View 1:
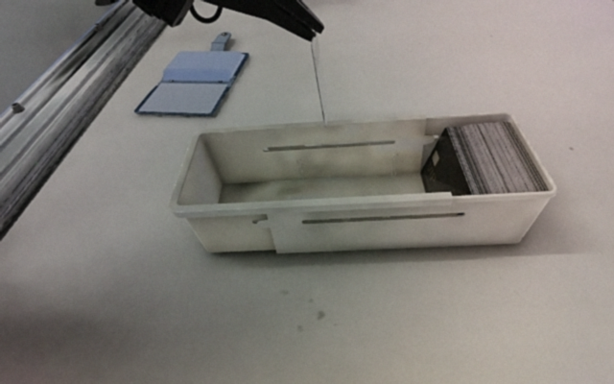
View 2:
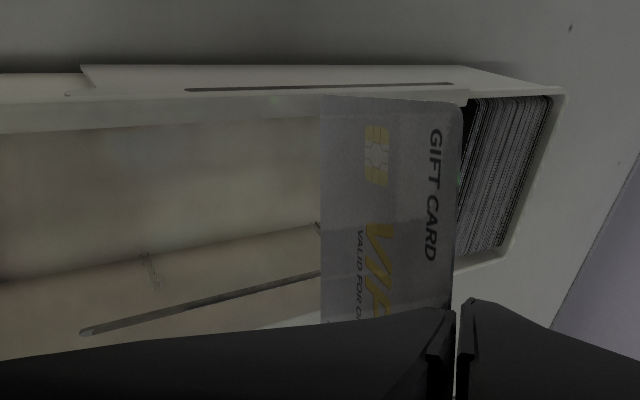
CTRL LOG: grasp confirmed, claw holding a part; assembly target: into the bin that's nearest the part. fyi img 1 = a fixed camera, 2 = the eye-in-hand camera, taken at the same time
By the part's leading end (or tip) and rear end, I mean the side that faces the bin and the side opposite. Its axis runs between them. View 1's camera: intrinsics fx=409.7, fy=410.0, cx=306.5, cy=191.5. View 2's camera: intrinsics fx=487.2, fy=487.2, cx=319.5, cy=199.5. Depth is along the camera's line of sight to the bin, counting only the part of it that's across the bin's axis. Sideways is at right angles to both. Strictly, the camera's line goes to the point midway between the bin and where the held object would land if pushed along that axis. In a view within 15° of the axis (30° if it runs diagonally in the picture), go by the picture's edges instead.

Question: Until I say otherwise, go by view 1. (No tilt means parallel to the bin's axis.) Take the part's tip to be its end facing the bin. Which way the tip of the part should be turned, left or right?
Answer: It should be turned to the left.
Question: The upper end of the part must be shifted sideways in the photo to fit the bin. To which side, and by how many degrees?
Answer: Right, 6°
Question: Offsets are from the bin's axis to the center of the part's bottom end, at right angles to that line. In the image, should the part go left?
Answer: No
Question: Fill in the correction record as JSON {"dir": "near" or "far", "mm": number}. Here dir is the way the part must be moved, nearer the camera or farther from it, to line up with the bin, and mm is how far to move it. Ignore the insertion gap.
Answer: {"dir": "near", "mm": 16}
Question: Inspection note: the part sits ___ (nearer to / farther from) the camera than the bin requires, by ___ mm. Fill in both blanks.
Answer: Farther from, 16 mm
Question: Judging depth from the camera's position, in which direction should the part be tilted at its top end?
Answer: Toward the camera's position
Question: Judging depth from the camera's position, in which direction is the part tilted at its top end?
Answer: Away from the camera's position
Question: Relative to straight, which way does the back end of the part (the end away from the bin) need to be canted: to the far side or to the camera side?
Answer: Camera side
